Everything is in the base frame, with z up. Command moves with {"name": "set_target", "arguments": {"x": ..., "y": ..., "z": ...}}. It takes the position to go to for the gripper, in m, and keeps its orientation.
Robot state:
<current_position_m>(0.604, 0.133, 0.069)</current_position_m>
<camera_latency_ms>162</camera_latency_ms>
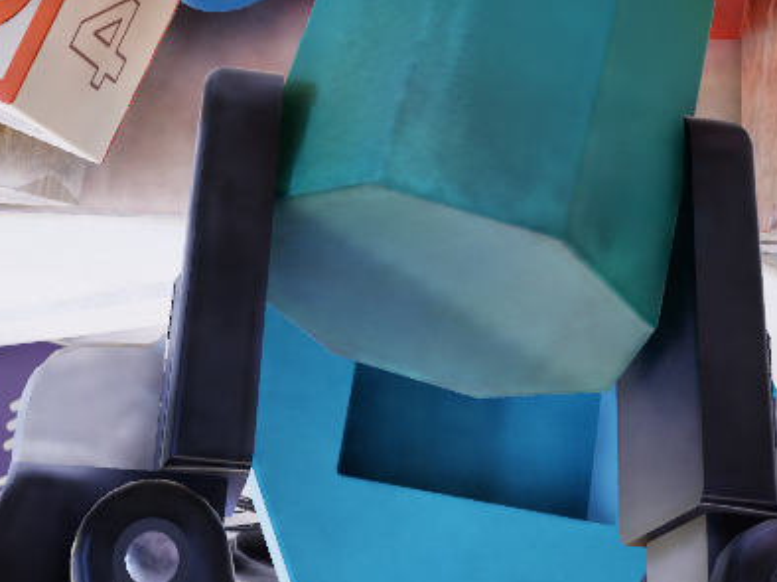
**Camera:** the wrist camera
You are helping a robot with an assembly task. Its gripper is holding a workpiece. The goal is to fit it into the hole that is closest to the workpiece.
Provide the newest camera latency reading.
162 ms

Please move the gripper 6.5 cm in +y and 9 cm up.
{"name": "set_target", "arguments": {"x": 0.604, "y": 0.198, "z": 0.159}}
